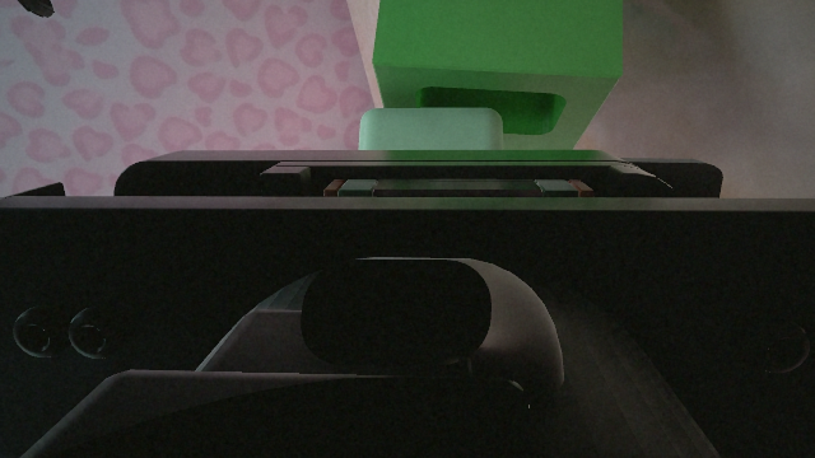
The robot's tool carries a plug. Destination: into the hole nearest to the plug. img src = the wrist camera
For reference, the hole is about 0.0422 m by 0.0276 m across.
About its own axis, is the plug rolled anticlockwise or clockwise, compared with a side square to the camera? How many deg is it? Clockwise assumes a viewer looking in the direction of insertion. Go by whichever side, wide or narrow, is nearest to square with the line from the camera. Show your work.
Across its leading end, its midline runs from [366, 127] to [496, 127]
Square to the camera, that would run from [366, 127] to [496, 128]
So it's rolled about 1° anticlockwise
=> 1° anticlockwise
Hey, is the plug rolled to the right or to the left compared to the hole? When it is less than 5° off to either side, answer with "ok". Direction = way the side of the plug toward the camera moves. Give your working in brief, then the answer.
Across its leading end, its midline runs from [366, 127] to [496, 127]
Matched to the hole, that would run from [366, 128] to [496, 127]
So it's rolled about 1° to the right
=> ok
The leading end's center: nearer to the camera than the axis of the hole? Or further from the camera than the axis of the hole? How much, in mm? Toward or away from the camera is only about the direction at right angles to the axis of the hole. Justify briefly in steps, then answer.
Leading end at [431, 127], hole at [487, 112]
Gap along the axis ≈ 3.8 mm
Pushed straight in, it lands at [432, 116]
Its miss has a component of 7.1 px further from the camera
Scale that way ≈ 1.48 px/mm
Offset = 7.1 / 1.48 = 4.8 mm
=> 4.8 mm further
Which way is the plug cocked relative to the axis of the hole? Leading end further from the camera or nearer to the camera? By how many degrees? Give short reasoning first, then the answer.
Leading end at [431, 127]
10 mm back along its center line: [430, 156]
If it were straight, that would be at [428, 158]
The difference has a component of 1.4 px nearer to the camera
At about 1.2 px/mm, that's 1.4 / 1.2 = 1.2 mm
Its back end leans asin(1.2 / 10) = 7° that way, so its leading end points further from the camera
=> 7° further
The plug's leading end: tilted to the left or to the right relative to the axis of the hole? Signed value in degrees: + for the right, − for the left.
-5
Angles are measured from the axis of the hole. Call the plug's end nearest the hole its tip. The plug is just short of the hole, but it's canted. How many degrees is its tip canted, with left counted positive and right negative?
+5°
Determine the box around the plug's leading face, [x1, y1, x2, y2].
[360, 104, 502, 147]
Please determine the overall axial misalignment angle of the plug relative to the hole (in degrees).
8
